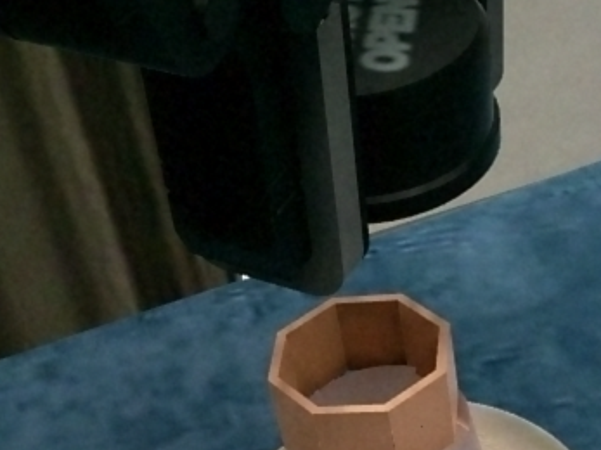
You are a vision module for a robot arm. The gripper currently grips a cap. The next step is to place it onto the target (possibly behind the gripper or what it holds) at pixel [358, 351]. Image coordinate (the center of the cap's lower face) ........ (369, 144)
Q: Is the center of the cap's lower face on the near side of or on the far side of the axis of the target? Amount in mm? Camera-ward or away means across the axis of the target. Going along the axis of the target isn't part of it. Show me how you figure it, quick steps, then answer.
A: Lower end at (369, 144), target at (358, 351)
Gap along the axis ≈ 35.1 mm
Pushed straight on, it lands at (401, 352)
Its miss has a component of 8.4 px to the near side
Scale that way ≈ 4.49 px/mm
Offset = 8.4 / 4.49 = 1.9 mm
Answer: Near side, 1.9 mm
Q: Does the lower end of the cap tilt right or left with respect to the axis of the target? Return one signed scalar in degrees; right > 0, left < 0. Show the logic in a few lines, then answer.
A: Lower end at (369, 144)
10 mm back along its center line: (362, 76)
If it were straight, that would be at (358, 75)
The difference has a component of 4.1 px right
At about 8.27 px/mm, that's 4.1 / 8.27 = 0.5 mm
Its upper end leans asin(0.5 / 10) = 3° that way, so its lower end points left
Answer: -3
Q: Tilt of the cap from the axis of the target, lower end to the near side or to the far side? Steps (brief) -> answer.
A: If it were straight, the cap would be seen about 58° from end-on
It's seen about 55° from end-on
Its upper end leans 58 - 55 = 3° to the near side, so its lower end points to the far side
Answer: Far side
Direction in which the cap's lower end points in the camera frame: [0.16, 0.69, 0.71]
